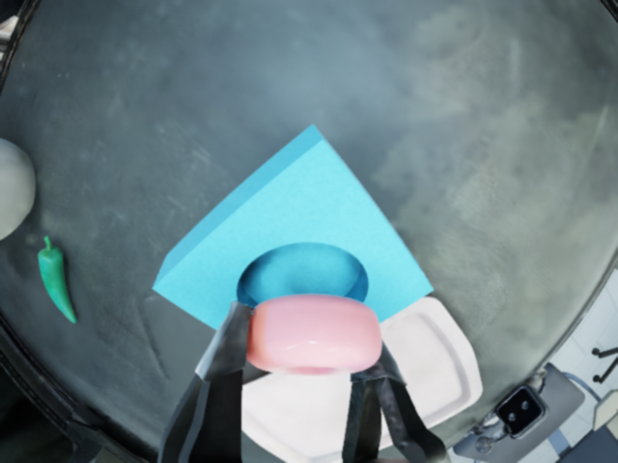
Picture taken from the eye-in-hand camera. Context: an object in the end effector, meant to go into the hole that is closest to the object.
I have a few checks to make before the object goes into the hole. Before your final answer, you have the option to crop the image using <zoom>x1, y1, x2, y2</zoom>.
<zoom>150, 180, 400, 430</zoom>
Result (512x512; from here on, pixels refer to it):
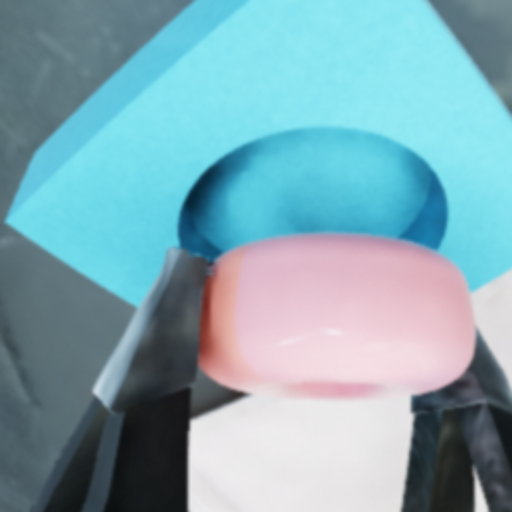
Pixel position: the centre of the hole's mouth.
(315, 237)
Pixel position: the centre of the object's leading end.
(333, 270)
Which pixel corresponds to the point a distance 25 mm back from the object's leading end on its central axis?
(332, 384)
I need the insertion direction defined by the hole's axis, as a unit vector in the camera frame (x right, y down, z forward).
[-0.11, -0.55, 0.83]
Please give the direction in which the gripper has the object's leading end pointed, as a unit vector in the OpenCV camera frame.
[0.02, -0.82, 0.57]
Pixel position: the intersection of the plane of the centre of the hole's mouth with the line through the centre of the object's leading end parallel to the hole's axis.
(328, 239)
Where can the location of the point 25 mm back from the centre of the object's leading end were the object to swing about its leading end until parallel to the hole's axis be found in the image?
(349, 368)
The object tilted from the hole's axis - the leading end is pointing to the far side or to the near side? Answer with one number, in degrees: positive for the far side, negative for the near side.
-21.5
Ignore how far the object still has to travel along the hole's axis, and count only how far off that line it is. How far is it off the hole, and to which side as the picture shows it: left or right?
3.1 mm to the right
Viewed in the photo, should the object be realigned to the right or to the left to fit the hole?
Left
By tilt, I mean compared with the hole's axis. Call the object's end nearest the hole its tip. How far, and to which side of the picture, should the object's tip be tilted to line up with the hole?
8.8° to the left
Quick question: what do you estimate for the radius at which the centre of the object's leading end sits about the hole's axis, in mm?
3.2 mm
